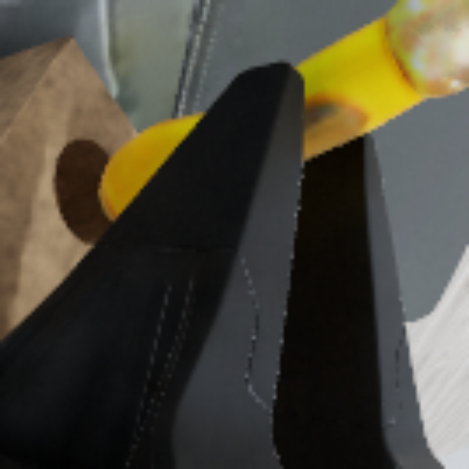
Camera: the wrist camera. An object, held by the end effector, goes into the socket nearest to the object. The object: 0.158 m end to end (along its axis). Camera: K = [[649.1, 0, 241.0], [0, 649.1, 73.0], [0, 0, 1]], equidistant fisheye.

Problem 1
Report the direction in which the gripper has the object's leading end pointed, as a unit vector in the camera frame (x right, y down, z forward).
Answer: [-0.77, 0.44, 0.47]

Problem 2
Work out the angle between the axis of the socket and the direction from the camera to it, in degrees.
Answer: 51 degrees

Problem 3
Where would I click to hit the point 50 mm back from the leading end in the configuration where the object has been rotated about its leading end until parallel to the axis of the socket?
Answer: [354, 163]

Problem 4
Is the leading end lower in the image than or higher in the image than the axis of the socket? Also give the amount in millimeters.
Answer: lower, 3 mm

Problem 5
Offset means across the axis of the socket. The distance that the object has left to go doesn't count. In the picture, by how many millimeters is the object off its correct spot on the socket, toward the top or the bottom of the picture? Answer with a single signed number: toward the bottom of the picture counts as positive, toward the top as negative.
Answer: +3 mm

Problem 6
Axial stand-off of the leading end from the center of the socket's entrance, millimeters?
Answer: 7 mm

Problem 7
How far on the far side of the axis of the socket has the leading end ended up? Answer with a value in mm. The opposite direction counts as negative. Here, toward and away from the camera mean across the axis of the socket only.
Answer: 1

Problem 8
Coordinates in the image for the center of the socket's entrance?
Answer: [90, 191]

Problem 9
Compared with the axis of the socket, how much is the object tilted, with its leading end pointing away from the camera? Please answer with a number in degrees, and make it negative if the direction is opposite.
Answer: 7

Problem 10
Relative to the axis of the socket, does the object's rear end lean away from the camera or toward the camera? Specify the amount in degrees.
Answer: toward, 7 degrees

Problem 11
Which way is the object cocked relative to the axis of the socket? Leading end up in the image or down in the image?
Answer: down

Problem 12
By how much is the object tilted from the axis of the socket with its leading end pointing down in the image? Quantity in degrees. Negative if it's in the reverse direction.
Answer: 13

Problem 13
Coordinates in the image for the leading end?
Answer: [120, 202]

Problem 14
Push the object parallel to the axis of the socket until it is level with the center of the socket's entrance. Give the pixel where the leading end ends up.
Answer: [95, 205]

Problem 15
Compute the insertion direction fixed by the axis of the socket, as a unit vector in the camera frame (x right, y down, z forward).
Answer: [-0.89, 0.22, 0.41]

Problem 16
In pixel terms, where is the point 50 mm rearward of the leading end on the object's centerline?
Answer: [323, 102]
